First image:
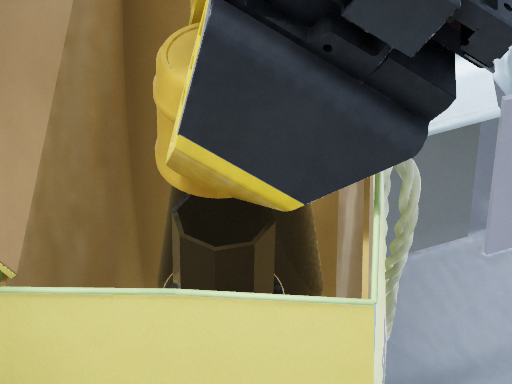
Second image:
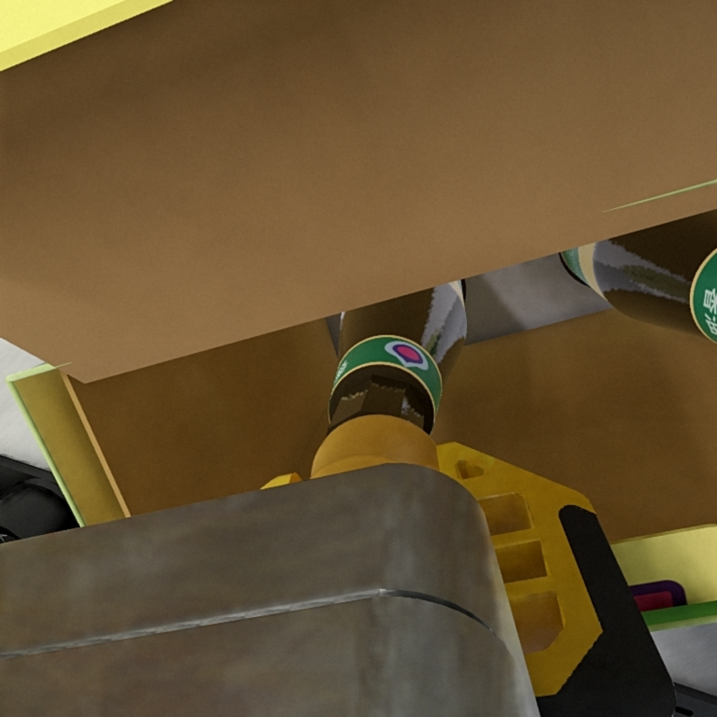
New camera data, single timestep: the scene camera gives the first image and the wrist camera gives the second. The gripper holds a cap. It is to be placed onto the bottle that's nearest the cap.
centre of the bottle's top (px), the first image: (223, 215)
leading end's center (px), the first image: (218, 157)
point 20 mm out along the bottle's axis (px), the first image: (223, 158)
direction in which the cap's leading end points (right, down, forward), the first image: [-0.01, 0.76, 0.65]
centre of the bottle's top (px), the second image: (370, 458)
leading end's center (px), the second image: (379, 476)
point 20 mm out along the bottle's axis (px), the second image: (360, 493)
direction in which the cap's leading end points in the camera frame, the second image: [0.12, -0.29, 0.95]
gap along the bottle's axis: 16.1 mm
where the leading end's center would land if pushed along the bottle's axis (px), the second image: (385, 449)
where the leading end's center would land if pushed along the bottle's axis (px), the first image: (219, 202)

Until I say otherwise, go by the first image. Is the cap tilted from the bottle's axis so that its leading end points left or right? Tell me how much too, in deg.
left, 0.5°

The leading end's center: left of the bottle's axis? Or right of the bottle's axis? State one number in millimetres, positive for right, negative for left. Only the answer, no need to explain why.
-1.1

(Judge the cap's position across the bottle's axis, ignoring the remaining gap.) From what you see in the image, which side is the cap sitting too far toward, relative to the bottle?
The left

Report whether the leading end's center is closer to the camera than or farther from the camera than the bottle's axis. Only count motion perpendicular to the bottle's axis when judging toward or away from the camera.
farther

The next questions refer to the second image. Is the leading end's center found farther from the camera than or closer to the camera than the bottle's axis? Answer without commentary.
closer
